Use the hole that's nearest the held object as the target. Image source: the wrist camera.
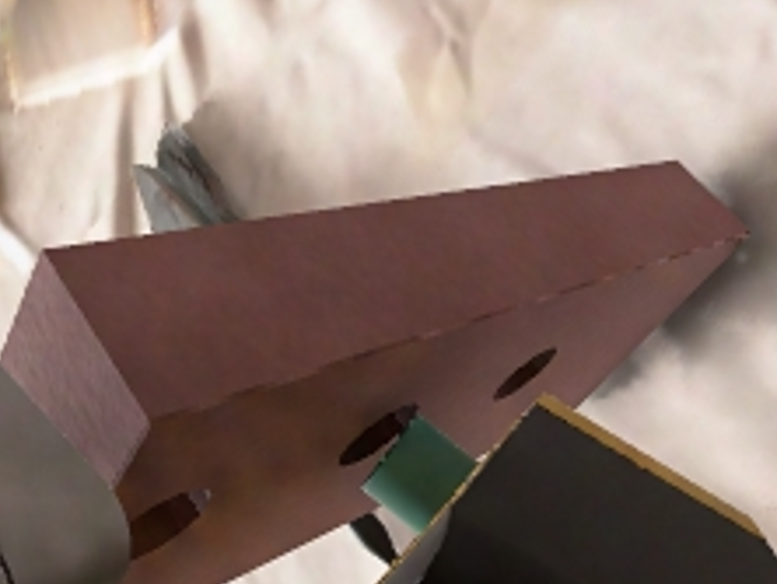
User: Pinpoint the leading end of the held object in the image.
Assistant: (388, 449)
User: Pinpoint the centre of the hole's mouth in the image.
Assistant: (379, 435)
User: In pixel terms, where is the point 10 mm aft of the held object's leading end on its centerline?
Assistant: (437, 488)
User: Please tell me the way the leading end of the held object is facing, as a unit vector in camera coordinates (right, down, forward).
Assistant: [-0.78, -0.61, 0.11]
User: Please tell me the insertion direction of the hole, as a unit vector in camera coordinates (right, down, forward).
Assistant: [-0.58, -0.72, 0.38]
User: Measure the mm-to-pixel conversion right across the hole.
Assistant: 5.8
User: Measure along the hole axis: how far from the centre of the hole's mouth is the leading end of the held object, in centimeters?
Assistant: 0.56 cm
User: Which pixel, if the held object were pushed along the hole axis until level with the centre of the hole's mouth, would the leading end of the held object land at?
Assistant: (368, 422)
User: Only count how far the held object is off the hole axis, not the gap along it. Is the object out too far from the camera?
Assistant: No
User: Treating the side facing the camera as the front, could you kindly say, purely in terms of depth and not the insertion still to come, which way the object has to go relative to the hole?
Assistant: Toward the back
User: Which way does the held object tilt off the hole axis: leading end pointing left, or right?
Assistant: left
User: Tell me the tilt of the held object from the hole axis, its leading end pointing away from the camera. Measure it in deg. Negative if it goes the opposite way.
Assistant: -14
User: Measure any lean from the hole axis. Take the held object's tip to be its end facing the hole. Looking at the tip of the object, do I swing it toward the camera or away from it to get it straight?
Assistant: Away
